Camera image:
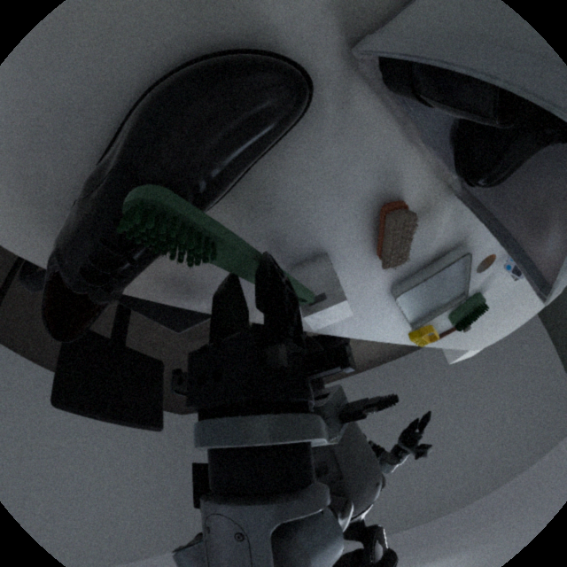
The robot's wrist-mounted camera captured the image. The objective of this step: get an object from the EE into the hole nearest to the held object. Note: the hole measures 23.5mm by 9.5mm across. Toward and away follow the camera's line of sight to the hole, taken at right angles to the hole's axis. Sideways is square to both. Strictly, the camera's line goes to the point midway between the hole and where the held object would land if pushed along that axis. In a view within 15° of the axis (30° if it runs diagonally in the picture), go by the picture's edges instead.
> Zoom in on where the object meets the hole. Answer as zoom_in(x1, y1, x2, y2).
zoom_in(270, 260, 370, 360)
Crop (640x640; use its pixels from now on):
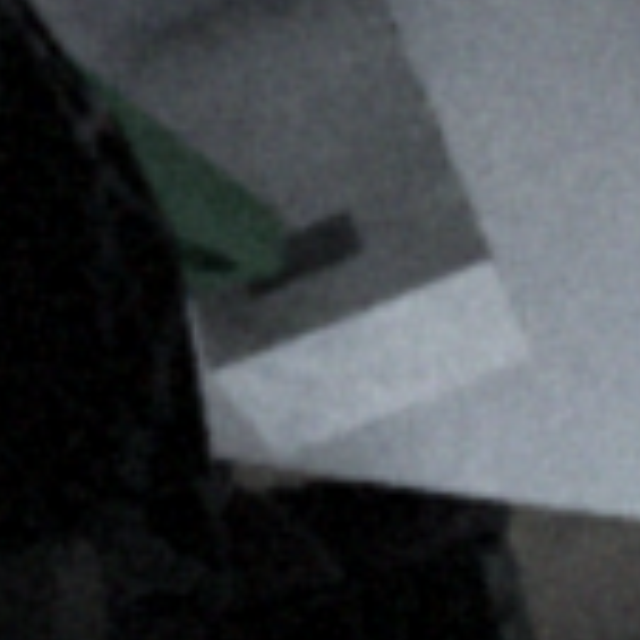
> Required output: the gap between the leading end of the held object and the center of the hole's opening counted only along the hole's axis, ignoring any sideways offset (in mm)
10.3 mm
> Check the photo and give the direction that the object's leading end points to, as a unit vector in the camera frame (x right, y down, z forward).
[0.49, 0.29, 0.82]
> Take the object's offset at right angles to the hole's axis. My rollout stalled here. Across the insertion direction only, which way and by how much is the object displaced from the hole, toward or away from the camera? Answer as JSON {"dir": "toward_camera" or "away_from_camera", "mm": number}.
{"dir": "toward_camera", "mm": 2.0}
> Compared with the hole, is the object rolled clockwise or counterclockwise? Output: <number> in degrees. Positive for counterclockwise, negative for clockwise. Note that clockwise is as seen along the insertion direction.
-17.0
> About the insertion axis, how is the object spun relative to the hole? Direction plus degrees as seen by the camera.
CW 17.0°
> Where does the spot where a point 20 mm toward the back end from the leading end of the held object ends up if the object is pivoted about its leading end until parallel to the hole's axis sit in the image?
(202, 201)
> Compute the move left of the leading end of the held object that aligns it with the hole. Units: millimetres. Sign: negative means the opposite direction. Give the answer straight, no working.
-7.1
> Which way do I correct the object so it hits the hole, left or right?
right
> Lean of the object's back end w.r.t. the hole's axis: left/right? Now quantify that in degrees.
left, 11.1 deg
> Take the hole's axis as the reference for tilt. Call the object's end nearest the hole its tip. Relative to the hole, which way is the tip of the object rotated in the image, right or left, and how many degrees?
Right, 11.1 degrees
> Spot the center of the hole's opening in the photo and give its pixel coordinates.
(293, 257)
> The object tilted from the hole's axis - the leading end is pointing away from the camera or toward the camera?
away
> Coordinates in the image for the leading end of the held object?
(245, 261)
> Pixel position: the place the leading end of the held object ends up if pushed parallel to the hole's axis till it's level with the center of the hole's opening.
(264, 288)
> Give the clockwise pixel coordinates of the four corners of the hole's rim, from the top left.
(224, 261), (349, 208), (365, 253), (237, 305)
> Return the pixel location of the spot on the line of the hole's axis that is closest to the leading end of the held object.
(274, 228)
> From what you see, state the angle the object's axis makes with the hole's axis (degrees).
14.1 deg
